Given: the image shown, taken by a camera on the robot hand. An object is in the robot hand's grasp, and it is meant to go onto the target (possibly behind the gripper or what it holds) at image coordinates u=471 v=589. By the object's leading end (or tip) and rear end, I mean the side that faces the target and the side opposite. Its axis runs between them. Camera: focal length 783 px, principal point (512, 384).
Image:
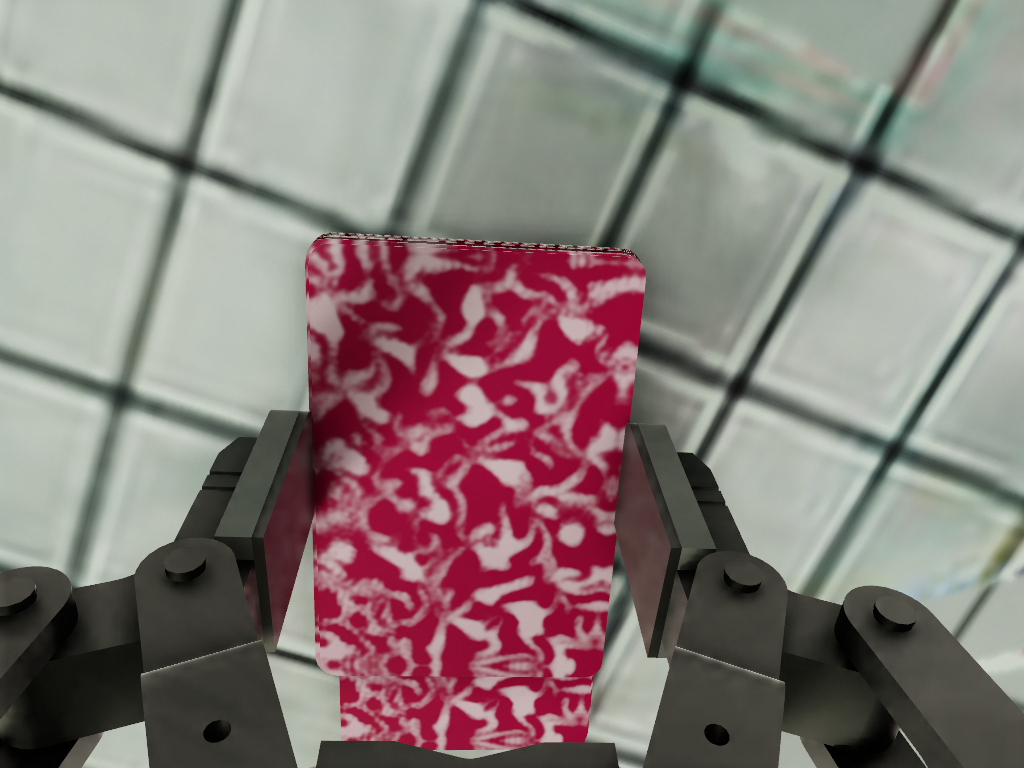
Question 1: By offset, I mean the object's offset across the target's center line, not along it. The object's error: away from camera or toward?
Toward the camera.

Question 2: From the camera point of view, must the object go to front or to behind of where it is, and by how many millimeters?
To behind, 33 mm

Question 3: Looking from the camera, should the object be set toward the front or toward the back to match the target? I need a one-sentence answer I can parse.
It should be set toward the back.
